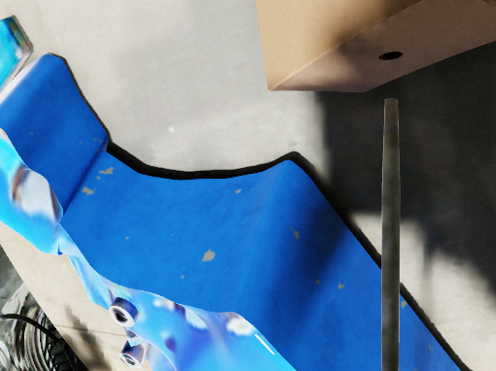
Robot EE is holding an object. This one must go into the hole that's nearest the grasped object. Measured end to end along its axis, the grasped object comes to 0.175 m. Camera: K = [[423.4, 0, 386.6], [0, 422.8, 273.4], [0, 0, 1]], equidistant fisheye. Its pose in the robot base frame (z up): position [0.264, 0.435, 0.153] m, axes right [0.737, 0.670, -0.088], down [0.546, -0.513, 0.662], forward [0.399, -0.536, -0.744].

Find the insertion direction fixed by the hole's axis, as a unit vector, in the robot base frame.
[-0.73, 0.48, -0.49]
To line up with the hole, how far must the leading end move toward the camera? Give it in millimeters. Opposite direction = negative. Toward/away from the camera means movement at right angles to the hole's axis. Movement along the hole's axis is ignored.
-0.5
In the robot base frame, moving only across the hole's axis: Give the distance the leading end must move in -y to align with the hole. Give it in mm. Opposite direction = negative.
-1.3
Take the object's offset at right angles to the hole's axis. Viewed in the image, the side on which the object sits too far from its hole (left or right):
Left
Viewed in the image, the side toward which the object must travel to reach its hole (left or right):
Right
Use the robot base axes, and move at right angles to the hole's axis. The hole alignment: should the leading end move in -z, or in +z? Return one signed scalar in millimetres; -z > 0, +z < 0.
0.7
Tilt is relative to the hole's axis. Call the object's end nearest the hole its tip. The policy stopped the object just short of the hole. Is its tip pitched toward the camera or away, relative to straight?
Its tip is pitched away from the camera.
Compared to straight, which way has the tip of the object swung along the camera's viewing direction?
Away from the camera
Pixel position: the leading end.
(391,99)
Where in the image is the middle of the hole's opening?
(390,55)
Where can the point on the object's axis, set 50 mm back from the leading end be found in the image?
(390,310)
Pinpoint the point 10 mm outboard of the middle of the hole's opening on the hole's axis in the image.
(398,94)
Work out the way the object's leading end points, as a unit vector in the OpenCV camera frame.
[0.00, -0.99, -0.11]
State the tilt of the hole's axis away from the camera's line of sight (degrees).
71 degrees
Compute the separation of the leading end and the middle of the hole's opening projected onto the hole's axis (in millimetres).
11.2 mm
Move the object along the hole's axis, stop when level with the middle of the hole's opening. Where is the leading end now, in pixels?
(383,56)
